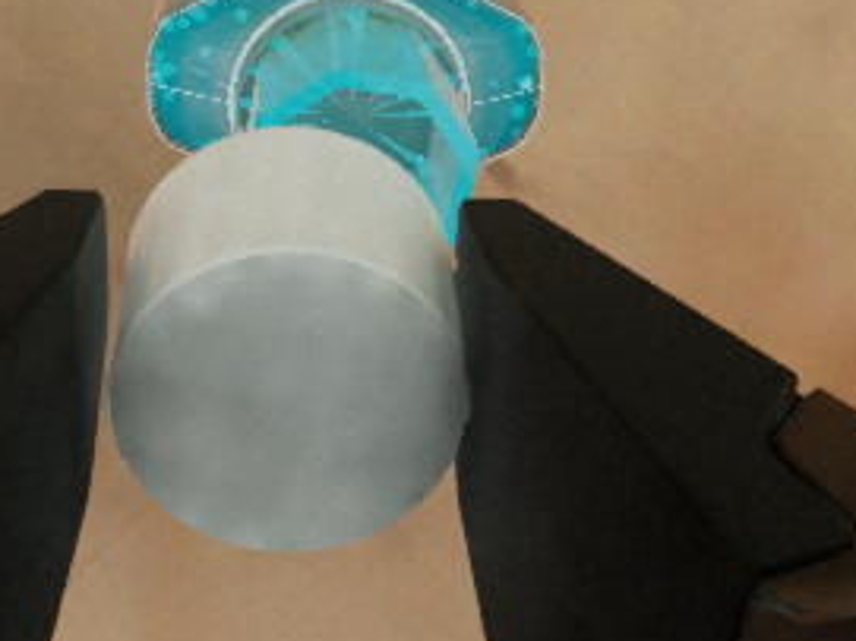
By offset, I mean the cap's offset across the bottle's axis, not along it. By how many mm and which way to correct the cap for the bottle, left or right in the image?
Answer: 6 mm right
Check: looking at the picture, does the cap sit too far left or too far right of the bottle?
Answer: Too far left
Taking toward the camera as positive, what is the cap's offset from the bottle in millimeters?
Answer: -4 mm
